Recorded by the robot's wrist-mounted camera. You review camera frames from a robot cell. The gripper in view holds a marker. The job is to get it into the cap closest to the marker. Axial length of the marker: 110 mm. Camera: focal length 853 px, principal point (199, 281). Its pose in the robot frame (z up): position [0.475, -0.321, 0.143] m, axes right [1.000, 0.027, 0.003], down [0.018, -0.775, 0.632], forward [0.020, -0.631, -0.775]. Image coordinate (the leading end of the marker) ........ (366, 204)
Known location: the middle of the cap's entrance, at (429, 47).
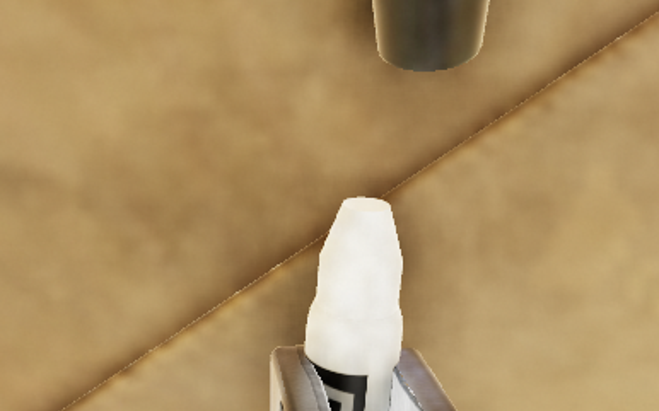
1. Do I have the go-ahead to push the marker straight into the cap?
No. Swing the marker's tail end 6° right and 18° away from the camera, pivoting on its leading end. Move the marker 9.8 mm right and 4.4 mm away from the camera. Then slide it straight in.
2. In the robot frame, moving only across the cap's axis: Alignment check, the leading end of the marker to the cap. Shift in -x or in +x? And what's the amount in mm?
+x, 10.3 mm
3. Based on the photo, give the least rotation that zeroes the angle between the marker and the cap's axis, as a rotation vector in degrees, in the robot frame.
[16, 3, 9]
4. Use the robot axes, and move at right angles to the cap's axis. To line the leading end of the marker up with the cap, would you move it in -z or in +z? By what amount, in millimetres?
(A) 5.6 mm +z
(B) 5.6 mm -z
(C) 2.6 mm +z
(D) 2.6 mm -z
D
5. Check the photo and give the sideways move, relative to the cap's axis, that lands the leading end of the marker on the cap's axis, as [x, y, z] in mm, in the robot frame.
[10.3, 1.8, -2.6]
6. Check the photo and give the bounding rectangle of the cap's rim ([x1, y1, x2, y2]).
[379, 26, 479, 69]
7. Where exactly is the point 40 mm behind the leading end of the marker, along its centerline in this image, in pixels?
(346, 405)
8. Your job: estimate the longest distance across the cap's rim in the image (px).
100 px
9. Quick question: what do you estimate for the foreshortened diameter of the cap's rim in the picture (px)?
43 px
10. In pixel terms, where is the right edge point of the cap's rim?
(479, 44)
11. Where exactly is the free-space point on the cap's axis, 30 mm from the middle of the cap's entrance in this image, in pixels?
(424, 207)
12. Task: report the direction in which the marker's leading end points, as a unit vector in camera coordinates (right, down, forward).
[0.02, -0.92, -0.40]
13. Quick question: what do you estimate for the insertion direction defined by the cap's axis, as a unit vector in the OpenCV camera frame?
[-0.14, -0.76, -0.63]
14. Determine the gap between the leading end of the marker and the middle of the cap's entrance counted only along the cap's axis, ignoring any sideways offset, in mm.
26.1 mm
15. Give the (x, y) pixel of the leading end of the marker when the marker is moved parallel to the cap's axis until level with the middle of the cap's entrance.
(362, 63)
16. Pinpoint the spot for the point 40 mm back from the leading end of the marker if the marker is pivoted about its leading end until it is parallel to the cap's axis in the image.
(370, 367)
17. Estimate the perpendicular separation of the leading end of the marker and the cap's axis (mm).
10.8 mm
